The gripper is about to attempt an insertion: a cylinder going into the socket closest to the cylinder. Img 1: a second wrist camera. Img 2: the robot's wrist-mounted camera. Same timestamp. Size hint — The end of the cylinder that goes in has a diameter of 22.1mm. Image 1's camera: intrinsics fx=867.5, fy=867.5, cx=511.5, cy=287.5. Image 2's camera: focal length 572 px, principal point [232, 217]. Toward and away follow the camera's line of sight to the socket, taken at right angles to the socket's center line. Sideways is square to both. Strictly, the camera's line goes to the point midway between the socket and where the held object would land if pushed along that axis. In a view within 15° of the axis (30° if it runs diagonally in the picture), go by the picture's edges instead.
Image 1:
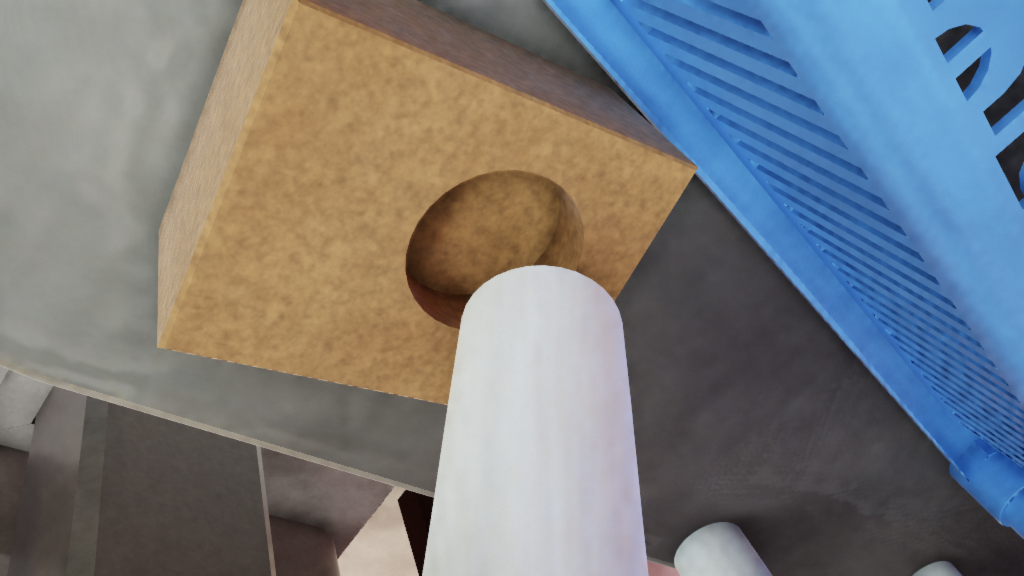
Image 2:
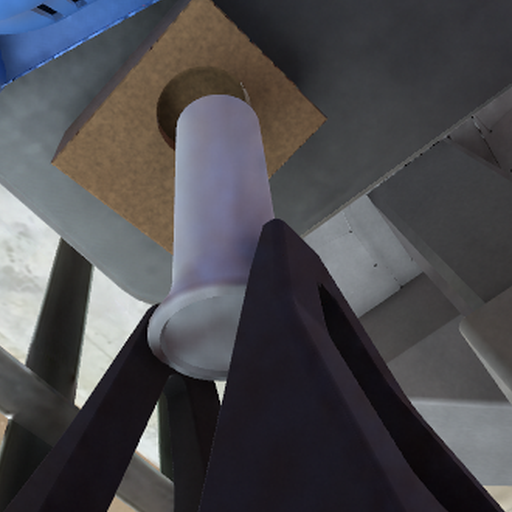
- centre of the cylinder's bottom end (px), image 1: [541, 329]
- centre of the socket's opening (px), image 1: [497, 255]
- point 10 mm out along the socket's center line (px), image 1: [518, 291]
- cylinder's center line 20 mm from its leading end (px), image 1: [538, 434]
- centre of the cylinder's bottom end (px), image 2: [218, 128]
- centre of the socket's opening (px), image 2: [204, 115]
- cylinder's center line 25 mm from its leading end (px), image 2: [222, 191]
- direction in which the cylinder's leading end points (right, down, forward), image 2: [-0.06, -0.70, 0.71]
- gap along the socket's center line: 17.2 mm
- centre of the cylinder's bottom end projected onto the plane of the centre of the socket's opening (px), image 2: [211, 113]
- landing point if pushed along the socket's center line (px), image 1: [503, 264]
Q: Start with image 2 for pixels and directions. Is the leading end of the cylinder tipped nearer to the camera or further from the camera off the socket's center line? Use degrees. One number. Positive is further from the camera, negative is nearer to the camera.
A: -18
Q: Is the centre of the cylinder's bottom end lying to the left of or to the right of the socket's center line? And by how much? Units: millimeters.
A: 2.0 mm right
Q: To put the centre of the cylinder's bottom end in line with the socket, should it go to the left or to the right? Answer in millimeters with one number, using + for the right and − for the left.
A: -2.0
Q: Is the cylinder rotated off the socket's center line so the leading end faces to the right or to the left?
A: right
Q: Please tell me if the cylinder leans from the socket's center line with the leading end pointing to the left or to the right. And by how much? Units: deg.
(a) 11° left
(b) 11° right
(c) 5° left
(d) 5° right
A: b
